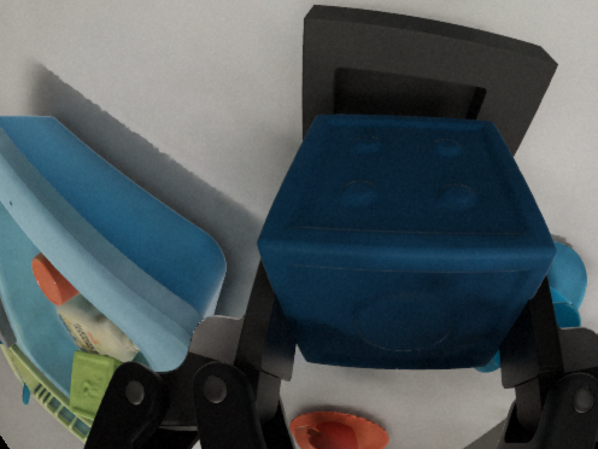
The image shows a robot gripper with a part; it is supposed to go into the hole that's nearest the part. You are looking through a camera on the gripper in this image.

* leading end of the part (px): (401, 186)
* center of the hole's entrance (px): (400, 137)
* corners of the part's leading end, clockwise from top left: (314, 111), (494, 119), (466, 242), (329, 237)
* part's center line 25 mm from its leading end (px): (401, 240)
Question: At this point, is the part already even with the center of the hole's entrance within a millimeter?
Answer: no
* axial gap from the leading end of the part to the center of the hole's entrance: 27.0 mm
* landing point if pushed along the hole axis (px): (398, 137)
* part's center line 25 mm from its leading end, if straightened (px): (404, 248)
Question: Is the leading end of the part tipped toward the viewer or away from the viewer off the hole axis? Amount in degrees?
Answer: 10° away
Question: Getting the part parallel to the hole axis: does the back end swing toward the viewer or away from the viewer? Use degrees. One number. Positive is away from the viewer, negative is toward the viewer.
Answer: 10
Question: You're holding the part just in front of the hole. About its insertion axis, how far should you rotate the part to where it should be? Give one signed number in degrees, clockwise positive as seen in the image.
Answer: +8°
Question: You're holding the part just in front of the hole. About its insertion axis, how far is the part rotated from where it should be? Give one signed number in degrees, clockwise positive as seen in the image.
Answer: -8°
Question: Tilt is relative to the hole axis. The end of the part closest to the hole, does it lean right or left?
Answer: It leans right.
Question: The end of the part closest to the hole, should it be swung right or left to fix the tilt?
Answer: It should be swung left.
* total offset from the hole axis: 0.6 mm
